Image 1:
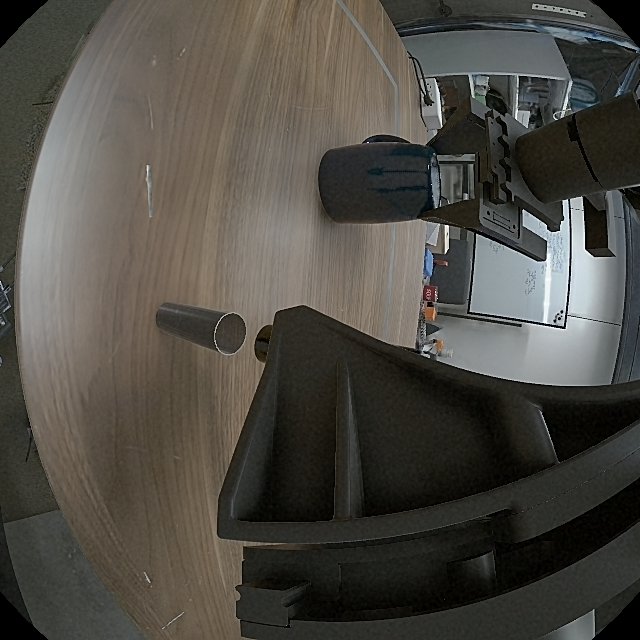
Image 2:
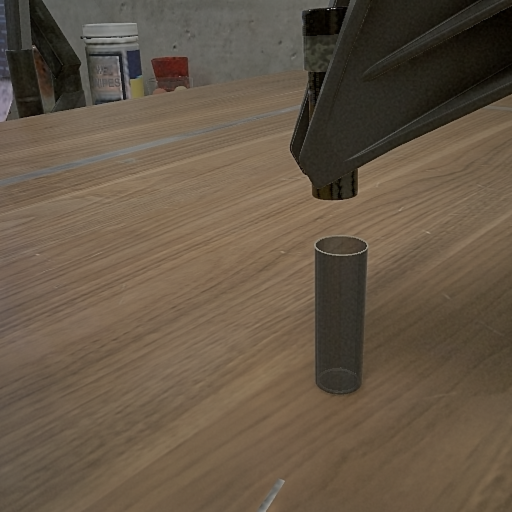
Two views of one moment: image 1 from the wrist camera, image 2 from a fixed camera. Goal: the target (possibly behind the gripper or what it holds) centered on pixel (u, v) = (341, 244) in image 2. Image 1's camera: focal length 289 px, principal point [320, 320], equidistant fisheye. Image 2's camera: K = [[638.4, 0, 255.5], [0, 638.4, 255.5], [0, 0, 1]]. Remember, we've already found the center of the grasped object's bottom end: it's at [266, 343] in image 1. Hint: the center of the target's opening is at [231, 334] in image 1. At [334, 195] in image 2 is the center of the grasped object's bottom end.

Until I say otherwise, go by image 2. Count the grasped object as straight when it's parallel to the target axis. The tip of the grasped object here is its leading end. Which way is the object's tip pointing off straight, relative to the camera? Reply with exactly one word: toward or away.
toward

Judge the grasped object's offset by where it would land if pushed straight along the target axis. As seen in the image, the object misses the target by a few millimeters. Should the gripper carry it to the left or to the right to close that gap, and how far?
To the right, 2 mm

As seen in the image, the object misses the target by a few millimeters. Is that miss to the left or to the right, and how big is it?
To the left, 2 mm

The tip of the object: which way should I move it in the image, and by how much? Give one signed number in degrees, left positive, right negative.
2°

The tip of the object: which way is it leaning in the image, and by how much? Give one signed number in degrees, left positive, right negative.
-2°

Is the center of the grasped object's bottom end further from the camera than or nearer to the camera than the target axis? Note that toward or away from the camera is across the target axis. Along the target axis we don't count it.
further
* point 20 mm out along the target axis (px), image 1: [265, 342]
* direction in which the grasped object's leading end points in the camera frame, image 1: [-0.87, -0.15, 0.46]
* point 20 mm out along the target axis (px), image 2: [342, 189]
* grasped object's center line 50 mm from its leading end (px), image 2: [331, 43]
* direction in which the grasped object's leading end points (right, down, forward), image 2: [0.06, 0.94, 0.34]
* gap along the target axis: 17 mm
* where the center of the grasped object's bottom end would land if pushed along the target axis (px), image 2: [334, 241]
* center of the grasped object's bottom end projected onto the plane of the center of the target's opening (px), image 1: [238, 336]
